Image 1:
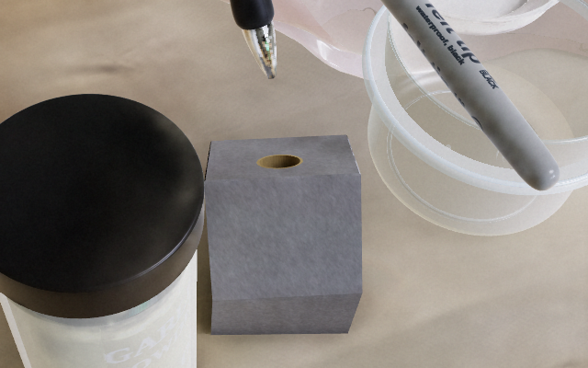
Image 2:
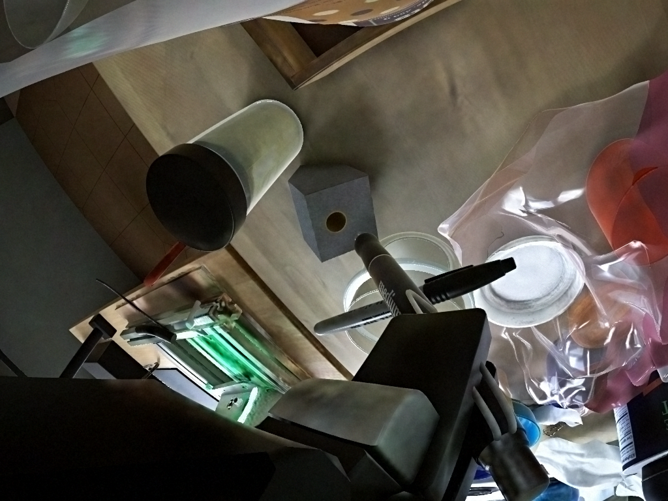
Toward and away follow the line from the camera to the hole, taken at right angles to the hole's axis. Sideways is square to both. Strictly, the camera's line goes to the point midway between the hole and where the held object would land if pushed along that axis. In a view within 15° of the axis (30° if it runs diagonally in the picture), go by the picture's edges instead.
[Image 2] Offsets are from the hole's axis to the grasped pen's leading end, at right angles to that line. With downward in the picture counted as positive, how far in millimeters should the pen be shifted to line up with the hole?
+3 mm
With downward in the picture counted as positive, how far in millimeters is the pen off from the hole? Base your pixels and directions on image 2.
-3 mm
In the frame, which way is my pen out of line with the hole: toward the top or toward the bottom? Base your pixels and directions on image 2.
top
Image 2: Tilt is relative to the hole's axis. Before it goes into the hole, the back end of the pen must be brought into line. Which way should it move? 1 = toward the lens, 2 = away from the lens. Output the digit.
2
